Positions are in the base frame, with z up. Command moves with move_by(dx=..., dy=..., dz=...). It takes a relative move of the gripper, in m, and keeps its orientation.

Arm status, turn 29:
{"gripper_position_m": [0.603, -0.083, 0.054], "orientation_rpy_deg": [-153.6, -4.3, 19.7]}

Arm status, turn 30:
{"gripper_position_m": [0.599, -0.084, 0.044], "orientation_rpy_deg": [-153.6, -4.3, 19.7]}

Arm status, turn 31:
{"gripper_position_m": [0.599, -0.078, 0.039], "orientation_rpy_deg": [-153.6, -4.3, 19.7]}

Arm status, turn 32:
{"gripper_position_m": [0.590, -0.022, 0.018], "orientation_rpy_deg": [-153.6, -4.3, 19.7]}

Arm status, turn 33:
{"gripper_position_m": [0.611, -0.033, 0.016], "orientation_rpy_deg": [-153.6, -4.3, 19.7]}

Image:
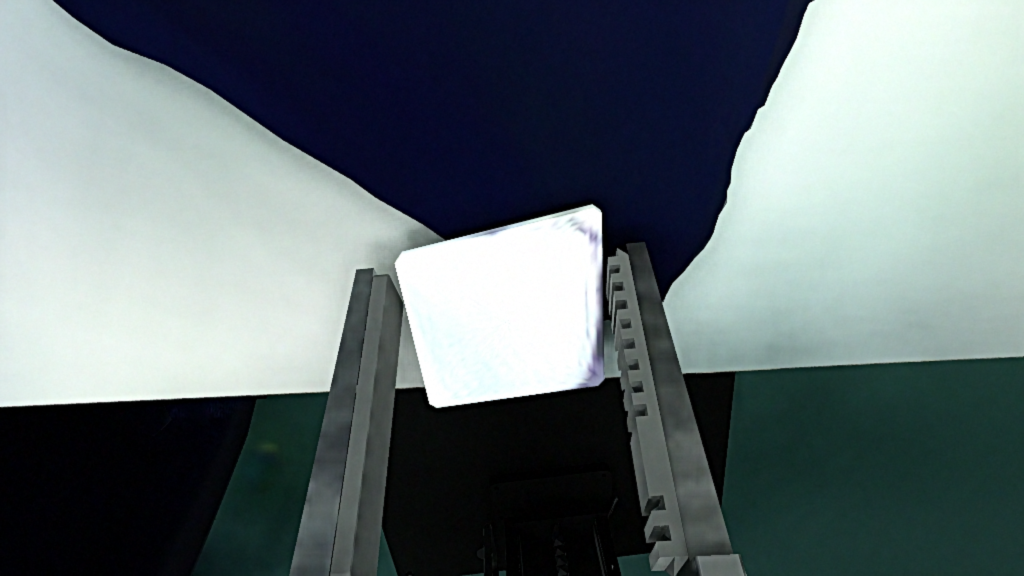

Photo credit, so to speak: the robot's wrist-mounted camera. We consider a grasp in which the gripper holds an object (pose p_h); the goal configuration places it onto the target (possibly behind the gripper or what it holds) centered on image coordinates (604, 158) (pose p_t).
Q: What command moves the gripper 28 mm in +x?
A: move_by(dx=0.028, dy=0.000, dz=0.000)
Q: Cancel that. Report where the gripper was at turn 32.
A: [0.590, -0.022, 0.018]
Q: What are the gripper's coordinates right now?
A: [0.611, -0.033, 0.016]
